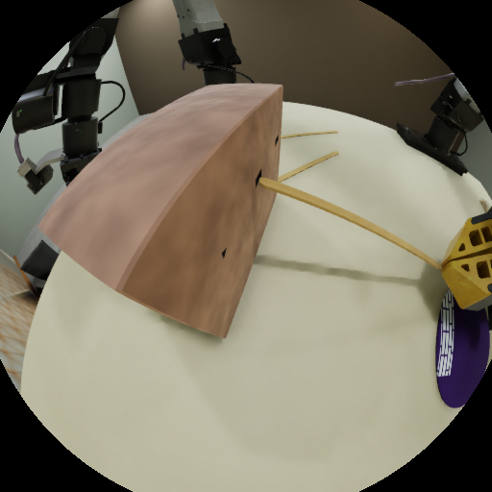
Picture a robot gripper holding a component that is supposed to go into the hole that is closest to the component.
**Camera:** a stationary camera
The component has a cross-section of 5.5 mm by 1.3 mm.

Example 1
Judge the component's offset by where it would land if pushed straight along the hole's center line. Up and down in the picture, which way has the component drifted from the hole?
Down

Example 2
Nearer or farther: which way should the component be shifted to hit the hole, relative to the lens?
Farther

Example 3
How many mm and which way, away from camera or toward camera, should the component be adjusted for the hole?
9 mm away from the camera.

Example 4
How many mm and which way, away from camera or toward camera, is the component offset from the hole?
9 mm toward the camera.

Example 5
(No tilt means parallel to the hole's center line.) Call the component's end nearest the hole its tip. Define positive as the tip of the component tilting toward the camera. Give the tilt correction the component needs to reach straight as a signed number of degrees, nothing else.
-15

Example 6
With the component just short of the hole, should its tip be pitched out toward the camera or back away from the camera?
Back away from the camera

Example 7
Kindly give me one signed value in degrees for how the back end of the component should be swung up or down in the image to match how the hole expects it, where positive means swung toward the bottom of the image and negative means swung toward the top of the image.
-8°

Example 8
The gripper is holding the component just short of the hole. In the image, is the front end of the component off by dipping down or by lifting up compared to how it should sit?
up

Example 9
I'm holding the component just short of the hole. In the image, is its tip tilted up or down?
Up
